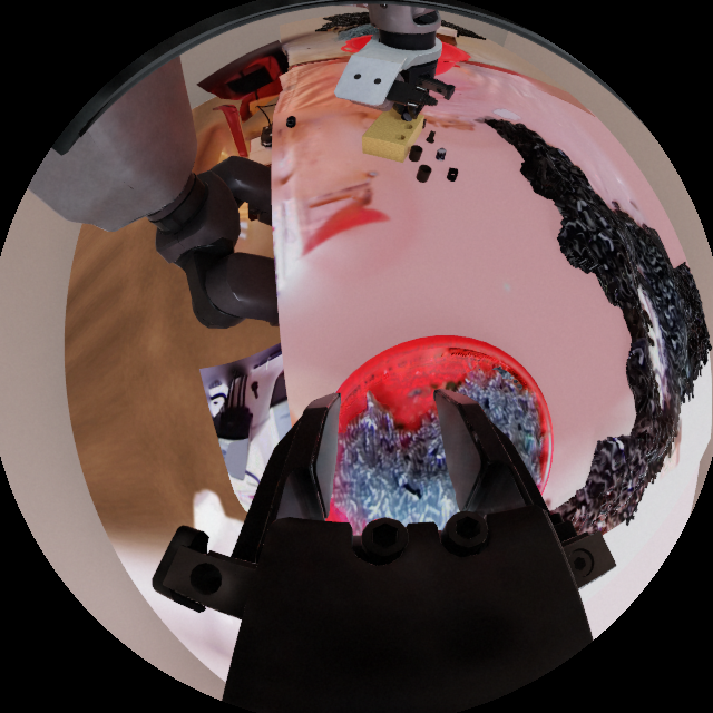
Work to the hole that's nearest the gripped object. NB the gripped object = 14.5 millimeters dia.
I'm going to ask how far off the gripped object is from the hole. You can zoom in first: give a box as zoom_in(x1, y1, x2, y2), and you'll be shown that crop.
zoom_in(350, 60, 470, 180)
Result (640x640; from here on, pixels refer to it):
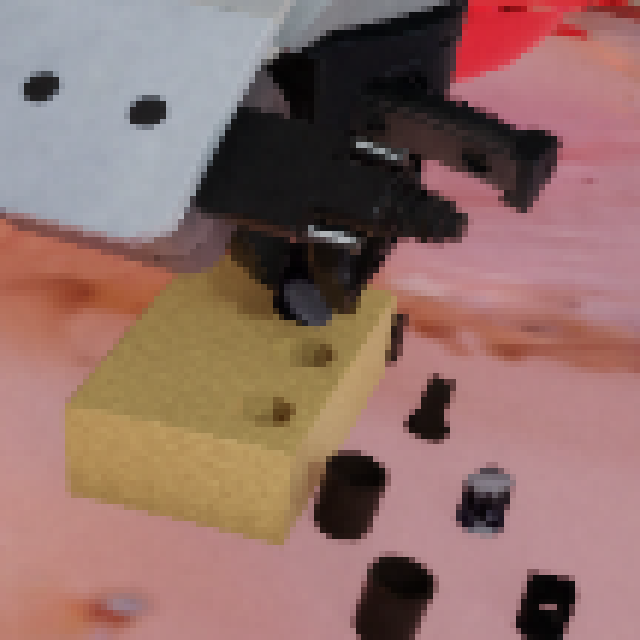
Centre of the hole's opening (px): (303, 352)
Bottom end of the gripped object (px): (298, 319)
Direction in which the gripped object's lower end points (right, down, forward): [-0.11, 0.19, 0.98]
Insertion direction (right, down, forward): [0.06, 0.11, 0.99]
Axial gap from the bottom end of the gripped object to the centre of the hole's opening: 6.4 mm
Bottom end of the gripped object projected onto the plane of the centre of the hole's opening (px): (296, 339)
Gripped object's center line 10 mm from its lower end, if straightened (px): (302, 287)
